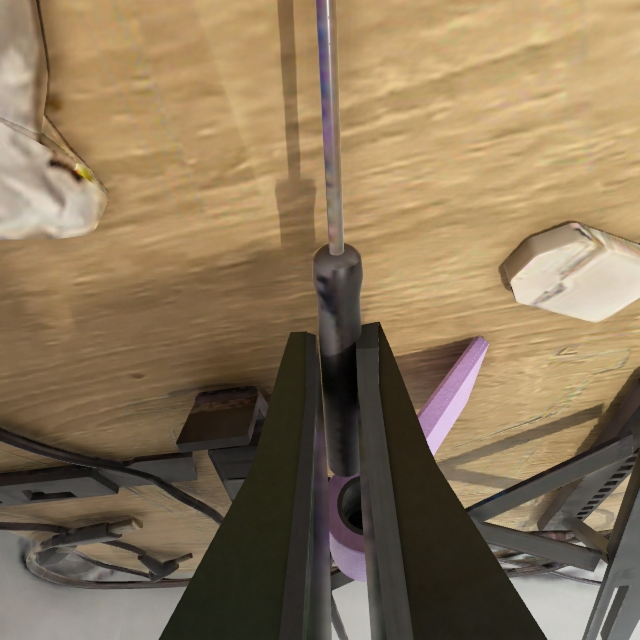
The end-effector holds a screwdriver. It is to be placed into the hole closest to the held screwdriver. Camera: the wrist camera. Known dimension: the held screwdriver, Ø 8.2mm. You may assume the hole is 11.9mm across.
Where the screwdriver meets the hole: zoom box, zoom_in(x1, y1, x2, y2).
zoom_in(240, 390, 440, 590)
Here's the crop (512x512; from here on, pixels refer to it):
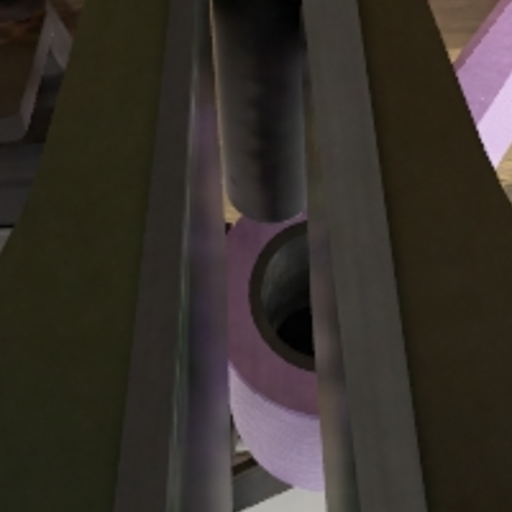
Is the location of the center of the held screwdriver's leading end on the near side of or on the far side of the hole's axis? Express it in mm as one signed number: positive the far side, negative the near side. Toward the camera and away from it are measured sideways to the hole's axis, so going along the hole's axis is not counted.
5.0
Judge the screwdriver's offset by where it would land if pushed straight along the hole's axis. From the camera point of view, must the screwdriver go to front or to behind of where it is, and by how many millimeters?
To front, 5.0 mm
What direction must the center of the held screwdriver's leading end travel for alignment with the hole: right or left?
Right
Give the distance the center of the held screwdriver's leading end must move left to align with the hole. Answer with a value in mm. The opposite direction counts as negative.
-4.8
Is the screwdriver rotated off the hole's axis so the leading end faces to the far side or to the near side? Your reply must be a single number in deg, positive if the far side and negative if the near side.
-12
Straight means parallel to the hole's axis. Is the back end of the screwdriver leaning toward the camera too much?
No
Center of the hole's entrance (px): (324, 293)
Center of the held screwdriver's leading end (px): (270, 188)
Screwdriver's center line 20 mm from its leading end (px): (265, 47)
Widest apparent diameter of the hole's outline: 129 px
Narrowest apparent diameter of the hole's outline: 123 px
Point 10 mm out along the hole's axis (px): (325, 260)
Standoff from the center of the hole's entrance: 14.6 mm
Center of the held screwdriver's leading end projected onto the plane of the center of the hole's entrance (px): (274, 241)
